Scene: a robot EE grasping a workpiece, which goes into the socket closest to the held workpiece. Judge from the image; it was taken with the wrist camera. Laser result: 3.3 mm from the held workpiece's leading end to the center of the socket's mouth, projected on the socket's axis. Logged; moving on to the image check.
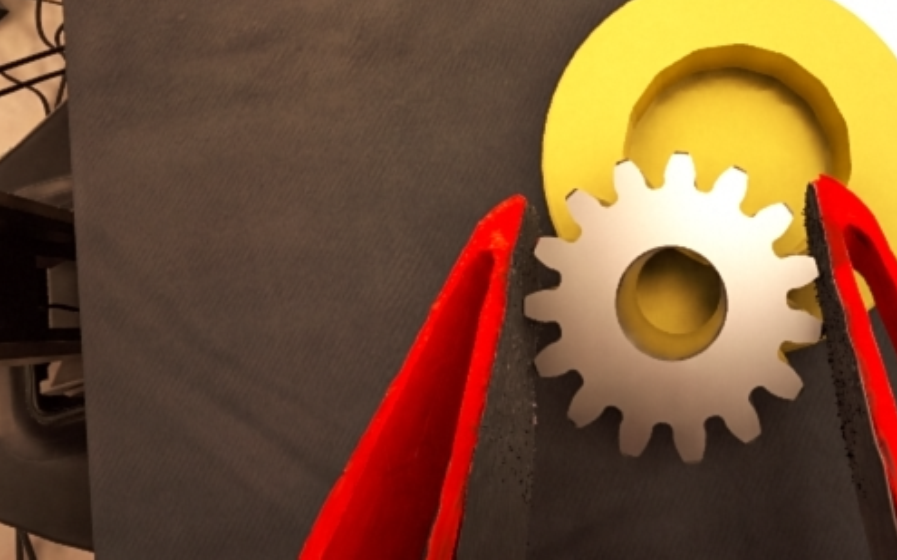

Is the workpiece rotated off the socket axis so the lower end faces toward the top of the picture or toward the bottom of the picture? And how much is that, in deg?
Up, 3°
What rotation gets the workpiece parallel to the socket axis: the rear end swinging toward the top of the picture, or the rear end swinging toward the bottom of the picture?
Up
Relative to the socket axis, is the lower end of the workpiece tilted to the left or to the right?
Right
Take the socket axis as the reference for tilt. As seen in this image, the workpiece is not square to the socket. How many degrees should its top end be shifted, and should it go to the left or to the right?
2 degrees, to the right
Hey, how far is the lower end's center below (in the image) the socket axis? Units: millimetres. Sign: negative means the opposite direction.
25
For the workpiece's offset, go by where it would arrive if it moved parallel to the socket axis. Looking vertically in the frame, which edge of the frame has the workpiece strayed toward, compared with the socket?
The bottom edge
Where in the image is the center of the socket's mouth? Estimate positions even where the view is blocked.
[736, 152]
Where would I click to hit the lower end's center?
[678, 289]
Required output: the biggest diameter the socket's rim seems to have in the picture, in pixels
229 px
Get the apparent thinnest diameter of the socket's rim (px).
222 px
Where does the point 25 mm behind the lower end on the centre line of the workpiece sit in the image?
[671, 301]
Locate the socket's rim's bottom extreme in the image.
[739, 269]
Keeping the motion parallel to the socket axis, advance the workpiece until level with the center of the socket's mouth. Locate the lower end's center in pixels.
[678, 288]
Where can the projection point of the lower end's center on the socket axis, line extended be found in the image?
[738, 149]
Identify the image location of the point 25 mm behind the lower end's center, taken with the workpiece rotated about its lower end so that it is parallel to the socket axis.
[679, 293]
